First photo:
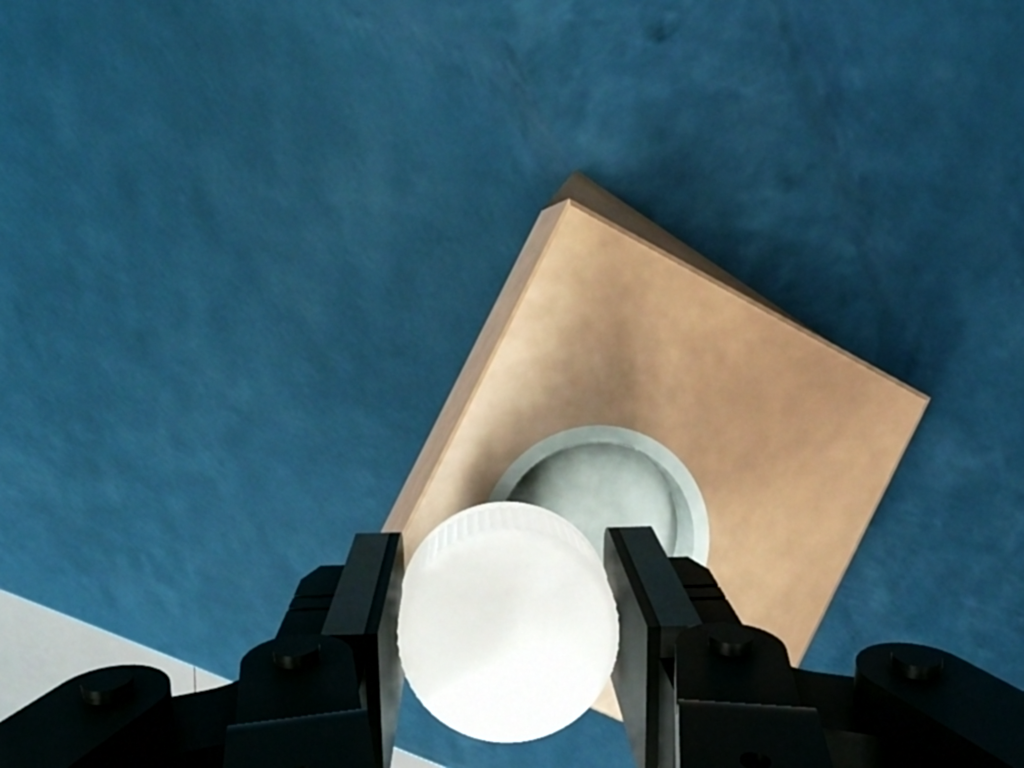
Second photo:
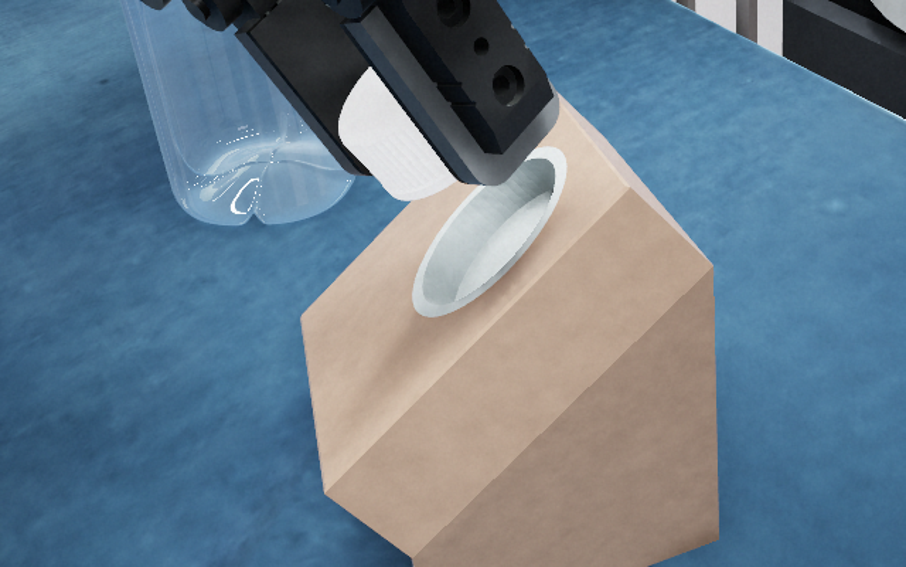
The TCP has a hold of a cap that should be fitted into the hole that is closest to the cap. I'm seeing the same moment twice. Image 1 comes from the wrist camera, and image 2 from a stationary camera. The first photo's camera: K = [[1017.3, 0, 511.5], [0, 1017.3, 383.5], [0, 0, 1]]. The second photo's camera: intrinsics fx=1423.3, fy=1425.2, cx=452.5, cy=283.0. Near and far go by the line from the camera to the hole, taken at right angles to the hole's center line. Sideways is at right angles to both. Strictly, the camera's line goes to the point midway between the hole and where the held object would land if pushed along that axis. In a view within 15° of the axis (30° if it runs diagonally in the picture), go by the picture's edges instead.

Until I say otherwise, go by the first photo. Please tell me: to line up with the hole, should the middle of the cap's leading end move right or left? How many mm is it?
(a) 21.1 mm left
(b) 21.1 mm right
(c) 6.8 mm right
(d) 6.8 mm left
b

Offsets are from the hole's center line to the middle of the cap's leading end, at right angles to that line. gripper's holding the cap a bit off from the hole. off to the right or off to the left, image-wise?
to the left

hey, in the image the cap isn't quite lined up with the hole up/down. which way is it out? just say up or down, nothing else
down

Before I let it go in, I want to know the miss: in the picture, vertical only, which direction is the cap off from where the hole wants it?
Down

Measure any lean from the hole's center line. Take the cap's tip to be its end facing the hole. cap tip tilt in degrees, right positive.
8
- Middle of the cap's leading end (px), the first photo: [505, 604]
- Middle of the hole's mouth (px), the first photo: [596, 543]
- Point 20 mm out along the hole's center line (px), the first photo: [628, 572]
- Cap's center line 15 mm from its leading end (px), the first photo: [509, 638]
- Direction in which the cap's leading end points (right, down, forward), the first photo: [-0.05, -0.10, 0.99]
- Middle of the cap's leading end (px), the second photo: [454, 132]
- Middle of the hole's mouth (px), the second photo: [487, 230]
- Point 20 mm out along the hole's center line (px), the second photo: [415, 167]
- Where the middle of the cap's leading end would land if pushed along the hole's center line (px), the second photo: [548, 218]
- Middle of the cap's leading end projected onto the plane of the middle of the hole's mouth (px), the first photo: [480, 564]

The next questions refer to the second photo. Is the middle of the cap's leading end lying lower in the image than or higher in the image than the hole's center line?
Higher

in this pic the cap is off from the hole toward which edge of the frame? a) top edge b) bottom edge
a
